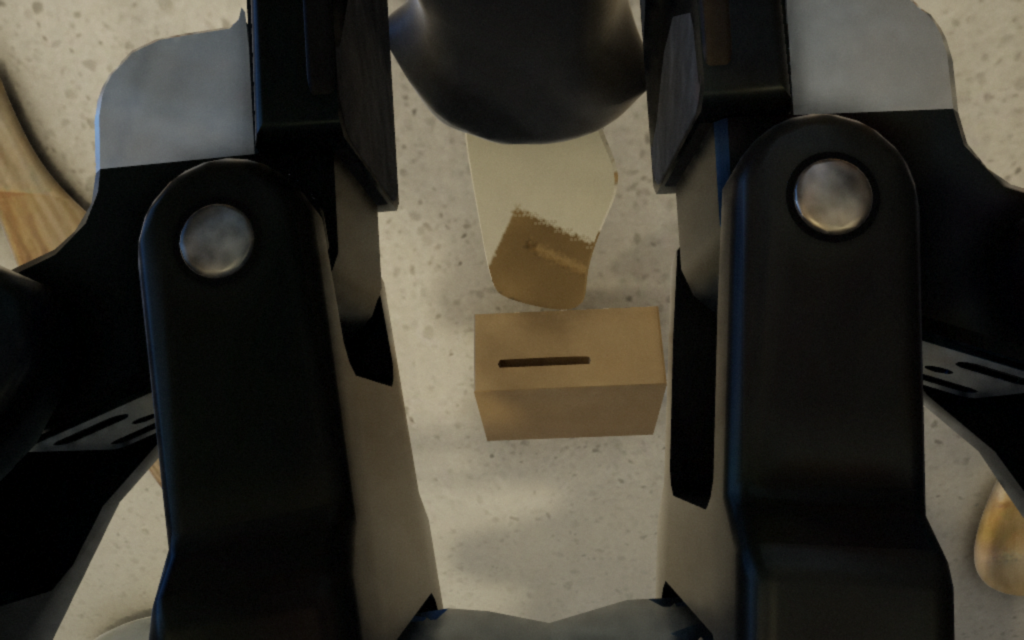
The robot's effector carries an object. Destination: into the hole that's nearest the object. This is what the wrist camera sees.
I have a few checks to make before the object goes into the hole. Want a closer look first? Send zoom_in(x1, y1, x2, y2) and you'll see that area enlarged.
zoom_in(350, 30, 730, 410)
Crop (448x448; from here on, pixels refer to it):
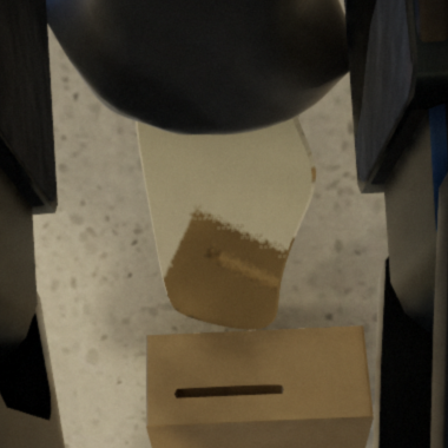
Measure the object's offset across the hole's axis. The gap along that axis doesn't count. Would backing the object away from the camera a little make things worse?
Yes
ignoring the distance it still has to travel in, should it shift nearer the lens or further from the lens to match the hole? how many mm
nearer the lens, 17 mm
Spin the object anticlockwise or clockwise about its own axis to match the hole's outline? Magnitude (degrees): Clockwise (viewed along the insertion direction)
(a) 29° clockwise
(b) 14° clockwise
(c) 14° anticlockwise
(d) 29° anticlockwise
c
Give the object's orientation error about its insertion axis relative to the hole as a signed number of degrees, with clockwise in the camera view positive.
14°
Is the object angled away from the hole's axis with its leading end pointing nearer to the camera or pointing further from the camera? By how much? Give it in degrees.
Further, 15°
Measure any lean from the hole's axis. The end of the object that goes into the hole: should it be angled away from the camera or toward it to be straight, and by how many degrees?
Toward the camera, 15°
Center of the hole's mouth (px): (229, 391)
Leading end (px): (222, 324)
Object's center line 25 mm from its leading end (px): (220, 302)
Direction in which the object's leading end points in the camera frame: [0.05, 0.20, 0.98]
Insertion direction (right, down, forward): [0.06, 0.45, 0.89]
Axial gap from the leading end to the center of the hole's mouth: 6 mm
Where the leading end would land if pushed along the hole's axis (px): (223, 334)
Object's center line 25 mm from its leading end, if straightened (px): (219, 277)
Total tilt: 15°
